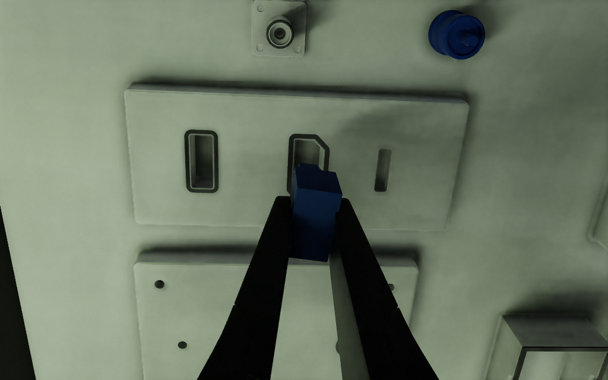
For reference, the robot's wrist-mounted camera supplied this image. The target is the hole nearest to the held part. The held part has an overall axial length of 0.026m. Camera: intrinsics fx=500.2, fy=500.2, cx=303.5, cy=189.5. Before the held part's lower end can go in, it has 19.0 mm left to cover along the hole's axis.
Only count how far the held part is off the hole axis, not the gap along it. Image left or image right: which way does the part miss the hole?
Image left
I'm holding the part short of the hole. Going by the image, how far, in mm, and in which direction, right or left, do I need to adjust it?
1.8 mm, right
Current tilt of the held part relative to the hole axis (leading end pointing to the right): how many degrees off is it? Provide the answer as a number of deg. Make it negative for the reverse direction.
0
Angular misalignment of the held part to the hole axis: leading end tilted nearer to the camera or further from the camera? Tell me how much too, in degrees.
1° further
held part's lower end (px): [306, 188]
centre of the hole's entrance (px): [308, 165]
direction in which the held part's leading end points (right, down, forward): [-0.06, -0.40, 0.92]
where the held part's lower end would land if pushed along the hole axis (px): [303, 166]
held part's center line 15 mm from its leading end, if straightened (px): [310, 209]
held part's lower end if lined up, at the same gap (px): [312, 186]
